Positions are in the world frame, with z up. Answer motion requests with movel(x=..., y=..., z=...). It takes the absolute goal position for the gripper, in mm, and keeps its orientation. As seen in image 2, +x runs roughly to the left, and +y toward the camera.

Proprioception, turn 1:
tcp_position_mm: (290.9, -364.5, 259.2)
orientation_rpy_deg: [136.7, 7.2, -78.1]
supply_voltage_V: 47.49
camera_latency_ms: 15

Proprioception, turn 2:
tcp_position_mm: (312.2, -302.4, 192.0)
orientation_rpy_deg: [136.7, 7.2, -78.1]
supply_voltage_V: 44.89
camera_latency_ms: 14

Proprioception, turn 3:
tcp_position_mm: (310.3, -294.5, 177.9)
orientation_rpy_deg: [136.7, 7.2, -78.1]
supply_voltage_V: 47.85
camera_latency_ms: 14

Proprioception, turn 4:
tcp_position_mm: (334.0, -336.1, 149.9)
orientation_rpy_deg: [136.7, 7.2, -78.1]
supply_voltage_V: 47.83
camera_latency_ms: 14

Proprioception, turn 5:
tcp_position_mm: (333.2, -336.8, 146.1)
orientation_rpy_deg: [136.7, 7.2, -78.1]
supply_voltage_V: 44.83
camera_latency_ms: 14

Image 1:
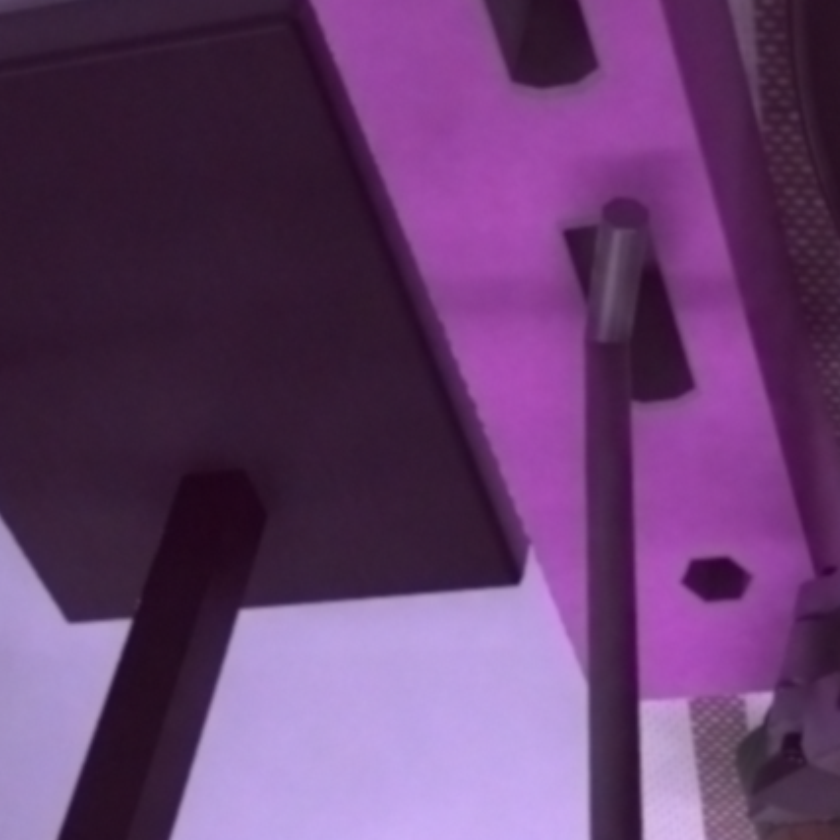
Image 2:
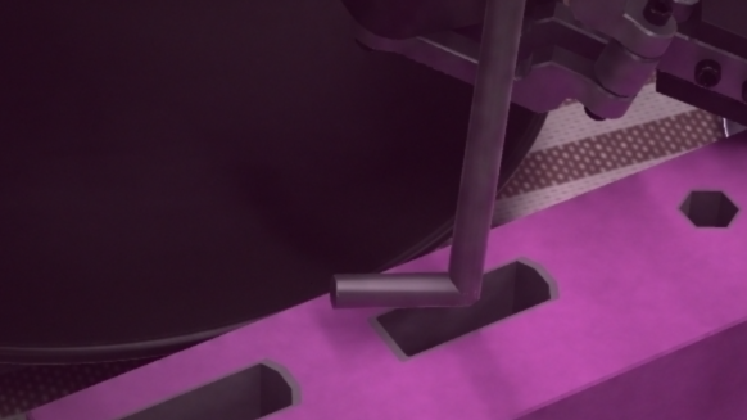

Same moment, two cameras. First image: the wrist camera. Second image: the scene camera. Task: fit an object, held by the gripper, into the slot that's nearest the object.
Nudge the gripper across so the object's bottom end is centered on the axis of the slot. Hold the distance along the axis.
movel(x=321.0, y=-341.3, z=146.1)

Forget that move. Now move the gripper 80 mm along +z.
movel(x=333.2, y=-336.8, z=226.1)

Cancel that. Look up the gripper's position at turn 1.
(290.9, -364.5, 259.2)

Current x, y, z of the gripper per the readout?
(333.2, -336.8, 146.1)
